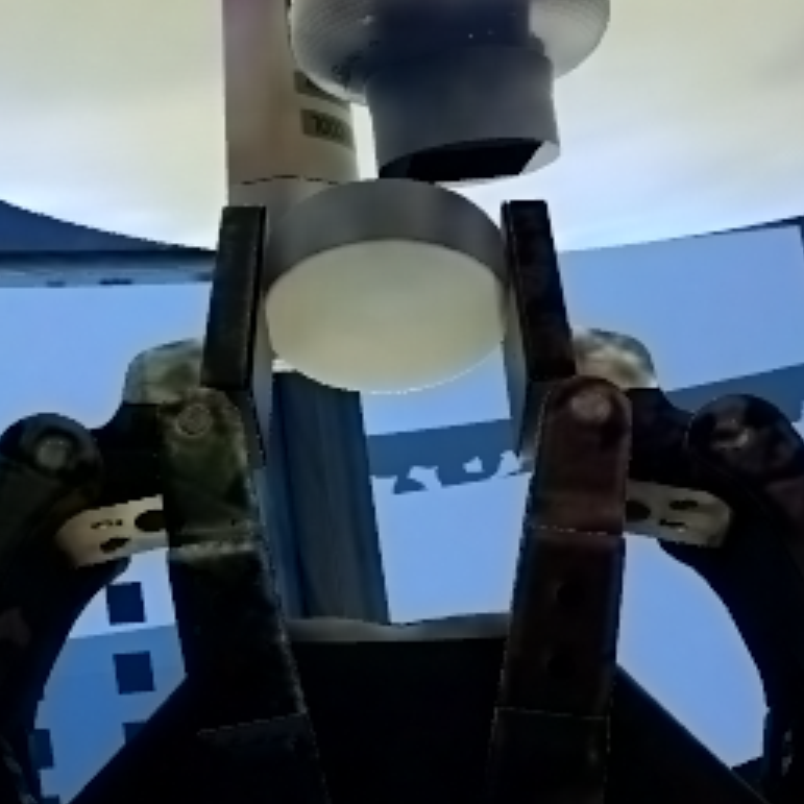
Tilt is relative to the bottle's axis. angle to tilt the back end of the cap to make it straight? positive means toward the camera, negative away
-32.3°
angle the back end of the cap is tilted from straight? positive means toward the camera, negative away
+32.3°
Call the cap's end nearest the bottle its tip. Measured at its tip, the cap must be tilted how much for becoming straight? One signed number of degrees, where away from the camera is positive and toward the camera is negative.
-32.3°
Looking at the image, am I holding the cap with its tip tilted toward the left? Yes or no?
No
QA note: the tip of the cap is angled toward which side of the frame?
Right
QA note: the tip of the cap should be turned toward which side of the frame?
Left
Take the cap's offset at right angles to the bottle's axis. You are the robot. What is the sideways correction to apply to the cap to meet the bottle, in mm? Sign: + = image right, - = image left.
+15.8 mm
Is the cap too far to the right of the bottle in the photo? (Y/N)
N
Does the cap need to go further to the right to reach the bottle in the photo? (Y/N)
Y
